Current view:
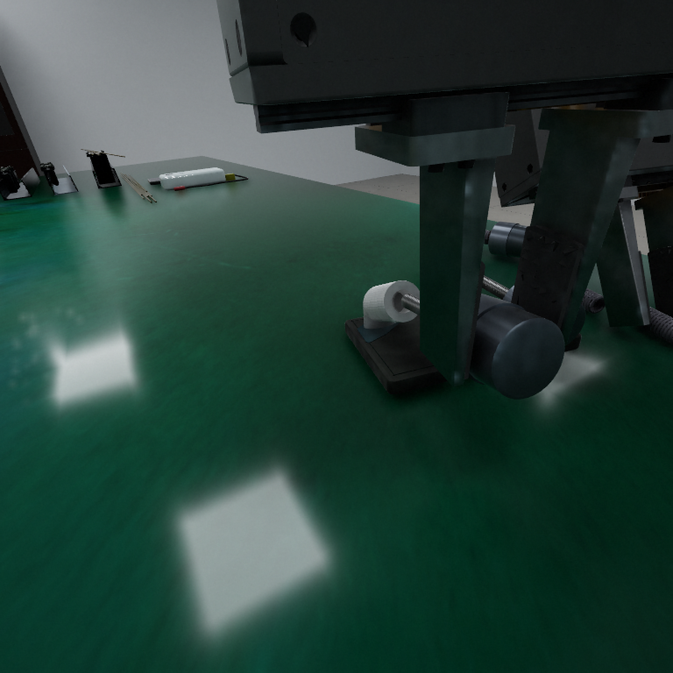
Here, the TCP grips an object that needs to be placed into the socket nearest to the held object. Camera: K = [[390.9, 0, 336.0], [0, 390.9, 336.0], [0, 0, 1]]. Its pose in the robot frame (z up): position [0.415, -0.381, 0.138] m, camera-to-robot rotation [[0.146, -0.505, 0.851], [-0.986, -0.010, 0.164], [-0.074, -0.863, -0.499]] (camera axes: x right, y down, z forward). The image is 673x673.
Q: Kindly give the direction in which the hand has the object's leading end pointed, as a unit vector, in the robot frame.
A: [0.89, 0.42, -0.18]
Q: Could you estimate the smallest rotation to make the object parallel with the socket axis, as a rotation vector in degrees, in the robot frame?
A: [-6, 13, 0]
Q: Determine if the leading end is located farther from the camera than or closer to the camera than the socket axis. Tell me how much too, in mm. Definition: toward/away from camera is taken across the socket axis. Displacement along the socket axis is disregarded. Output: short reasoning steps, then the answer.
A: Leading end at [407, 301], socket at [403, 301]
Gap along the axis ≈ 6.1 mm
Pushed straight in, it lands at [403, 301]
Its miss has a component of 0.1 px closer to the camera
Scale that way ≈ 1.66 px/mm
Offset = 0.1 / 1.66 = 0.1 mm
Answer: closer, 0.1 mm
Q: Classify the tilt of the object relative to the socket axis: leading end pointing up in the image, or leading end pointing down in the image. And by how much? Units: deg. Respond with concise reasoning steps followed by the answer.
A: Leading end at [407, 301]
50 mm back along its center line: [459, 325]
If it were straight, that would be at [456, 296]
The difference has a component of 30.0 px down in the image
At about 2.34 px/mm, that's 30.0 / 2.34 = 12.8 mm
Its back end leans asin(12.8 / 50) = 15° that way, so its leading end points up in the image
Answer: up, 15°
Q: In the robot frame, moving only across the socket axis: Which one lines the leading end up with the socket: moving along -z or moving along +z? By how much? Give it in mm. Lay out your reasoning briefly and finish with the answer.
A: Move down in the image ≈ 0.0 mm, along [-0.43, -0.09, -0.90]
Move farther from the camera ≈ 0.0 mm, along [0.39, -0.92, -0.09]
z: 0.0 × -0.9 + 0.0 × -0.09 = 0.0 mm
Answer: 0.0 mm
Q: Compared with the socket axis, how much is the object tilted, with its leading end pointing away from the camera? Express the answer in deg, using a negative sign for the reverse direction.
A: -1
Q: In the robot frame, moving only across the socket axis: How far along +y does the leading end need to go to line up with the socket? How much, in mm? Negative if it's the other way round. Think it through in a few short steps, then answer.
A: Move down in the image ≈ 0.0 mm, along [-0.43, -0.09, -0.90]
Move farther from the camera ≈ 0.0 mm, along [0.39, -0.92, -0.09]
y: 0.0 × -0.09 + 0.0 × -0.92 = 0.0 mm
Answer: 0.0
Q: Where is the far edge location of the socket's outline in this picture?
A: [414, 300]
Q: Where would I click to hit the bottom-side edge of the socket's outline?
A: [404, 313]
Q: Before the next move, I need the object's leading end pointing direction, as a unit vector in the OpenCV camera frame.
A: [-0.28, -0.30, 0.91]
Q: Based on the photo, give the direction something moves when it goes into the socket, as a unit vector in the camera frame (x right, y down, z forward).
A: [-0.24, -0.05, 0.97]
